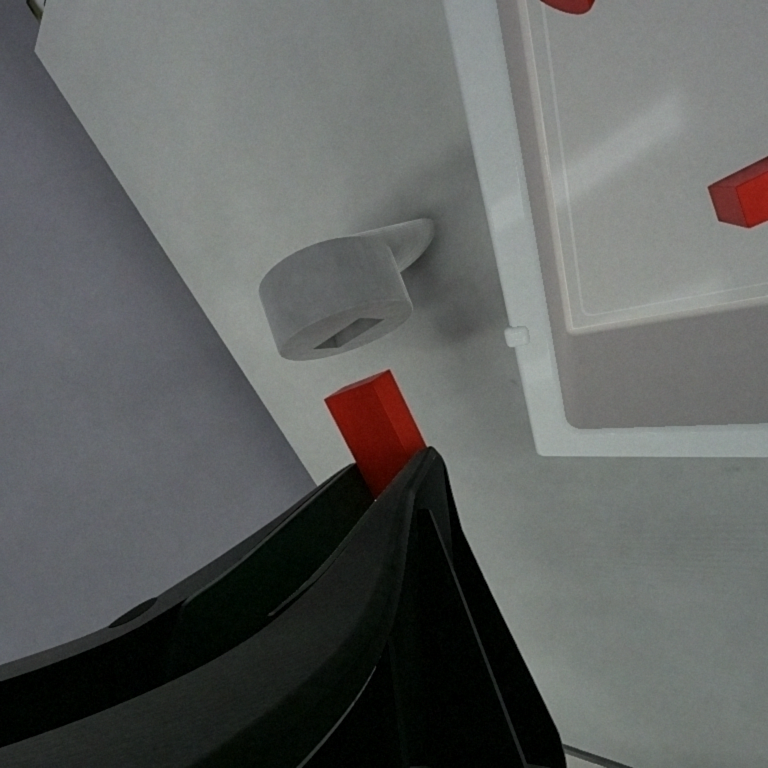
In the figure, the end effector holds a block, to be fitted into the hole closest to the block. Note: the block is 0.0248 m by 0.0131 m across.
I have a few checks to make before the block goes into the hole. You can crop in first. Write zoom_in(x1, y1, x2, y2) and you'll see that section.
zoom_in(160, 280, 450, 570)
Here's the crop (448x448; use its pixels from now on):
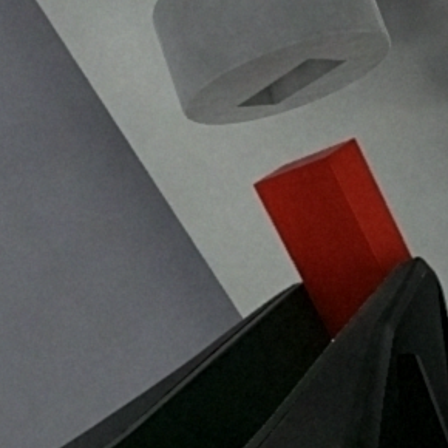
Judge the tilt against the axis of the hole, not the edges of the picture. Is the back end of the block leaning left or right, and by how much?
Right, 6°
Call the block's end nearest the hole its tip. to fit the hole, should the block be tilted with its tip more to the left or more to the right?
right
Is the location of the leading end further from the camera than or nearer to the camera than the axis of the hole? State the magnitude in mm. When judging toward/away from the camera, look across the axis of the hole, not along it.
0.3 mm further
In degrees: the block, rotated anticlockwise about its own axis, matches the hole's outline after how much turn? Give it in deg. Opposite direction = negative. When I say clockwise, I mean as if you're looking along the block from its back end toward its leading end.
0
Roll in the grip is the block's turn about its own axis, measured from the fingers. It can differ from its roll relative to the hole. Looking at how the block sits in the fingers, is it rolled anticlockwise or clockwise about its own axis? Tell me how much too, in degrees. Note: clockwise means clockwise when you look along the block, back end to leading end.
10° anticlockwise
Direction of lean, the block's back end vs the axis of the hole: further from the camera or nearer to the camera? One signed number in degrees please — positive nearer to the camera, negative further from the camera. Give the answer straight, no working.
-14
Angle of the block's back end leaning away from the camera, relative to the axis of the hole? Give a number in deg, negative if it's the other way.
+14
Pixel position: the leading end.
[302, 161]
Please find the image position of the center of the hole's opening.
[290, 84]
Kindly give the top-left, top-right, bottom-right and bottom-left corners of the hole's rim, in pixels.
[235, 107], [308, 58], [348, 60], [276, 104]
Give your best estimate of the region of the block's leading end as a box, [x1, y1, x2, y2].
[251, 136, 355, 184]
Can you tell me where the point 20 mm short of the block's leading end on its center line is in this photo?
[339, 234]
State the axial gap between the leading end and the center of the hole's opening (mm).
18.6
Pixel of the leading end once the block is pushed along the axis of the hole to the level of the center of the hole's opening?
[276, 89]
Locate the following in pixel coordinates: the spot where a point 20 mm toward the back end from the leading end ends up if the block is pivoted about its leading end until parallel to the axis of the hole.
[331, 240]
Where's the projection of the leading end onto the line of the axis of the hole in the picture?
[317, 155]
